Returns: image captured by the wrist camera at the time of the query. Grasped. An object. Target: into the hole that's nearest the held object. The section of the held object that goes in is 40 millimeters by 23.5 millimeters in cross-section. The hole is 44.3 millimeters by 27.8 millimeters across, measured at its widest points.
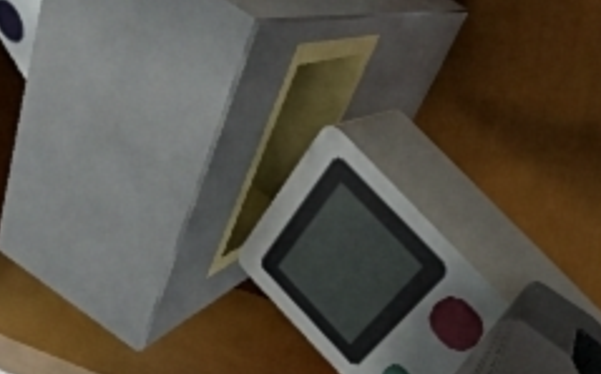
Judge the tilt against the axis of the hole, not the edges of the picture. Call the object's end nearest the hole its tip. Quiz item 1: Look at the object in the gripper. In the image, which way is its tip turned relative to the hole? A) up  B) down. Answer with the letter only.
A
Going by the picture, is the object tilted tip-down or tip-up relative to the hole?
tip-up
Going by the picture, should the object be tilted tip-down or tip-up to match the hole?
tip-down
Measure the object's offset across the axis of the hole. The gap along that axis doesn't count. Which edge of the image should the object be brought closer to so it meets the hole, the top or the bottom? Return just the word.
top
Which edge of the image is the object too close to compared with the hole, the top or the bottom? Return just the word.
bottom
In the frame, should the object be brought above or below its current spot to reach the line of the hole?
Above
